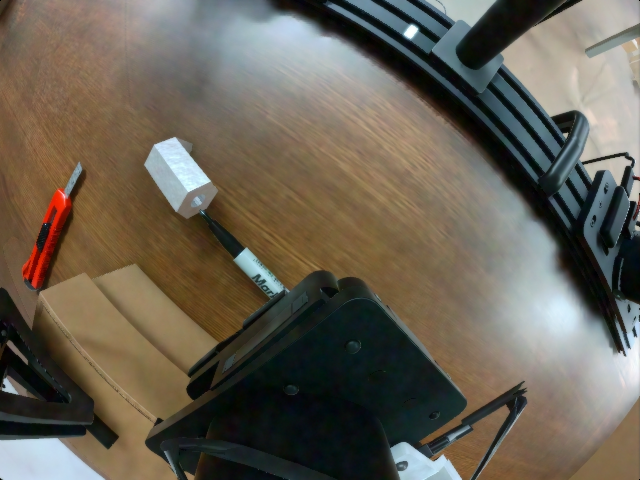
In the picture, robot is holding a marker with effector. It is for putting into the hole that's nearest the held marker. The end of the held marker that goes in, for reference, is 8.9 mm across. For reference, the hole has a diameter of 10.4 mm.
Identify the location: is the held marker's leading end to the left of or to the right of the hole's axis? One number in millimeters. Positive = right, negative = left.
-2.4
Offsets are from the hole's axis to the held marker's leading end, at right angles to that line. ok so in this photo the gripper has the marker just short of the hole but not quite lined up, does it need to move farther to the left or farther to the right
farther to the right
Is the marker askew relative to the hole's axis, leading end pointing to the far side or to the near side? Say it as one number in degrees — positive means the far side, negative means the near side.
-17
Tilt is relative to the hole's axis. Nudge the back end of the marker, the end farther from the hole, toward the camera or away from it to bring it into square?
Toward the camera
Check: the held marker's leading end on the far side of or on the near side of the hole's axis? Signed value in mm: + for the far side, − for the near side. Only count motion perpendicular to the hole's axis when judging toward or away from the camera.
-2.7
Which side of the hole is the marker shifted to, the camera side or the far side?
The camera side, 2.7 mm.
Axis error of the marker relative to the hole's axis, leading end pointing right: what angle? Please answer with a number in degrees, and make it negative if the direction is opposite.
-3
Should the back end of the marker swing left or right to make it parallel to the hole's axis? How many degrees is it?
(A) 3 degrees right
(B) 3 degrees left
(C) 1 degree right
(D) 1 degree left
B
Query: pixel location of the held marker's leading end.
(199, 209)
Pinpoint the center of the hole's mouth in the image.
(198, 200)
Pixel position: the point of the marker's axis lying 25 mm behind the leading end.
(228, 241)
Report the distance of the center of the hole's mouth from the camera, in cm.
16.9 cm
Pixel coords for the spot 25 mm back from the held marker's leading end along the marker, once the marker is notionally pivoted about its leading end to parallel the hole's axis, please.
(224, 240)
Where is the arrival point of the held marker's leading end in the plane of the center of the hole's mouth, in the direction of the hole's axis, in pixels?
(193, 201)
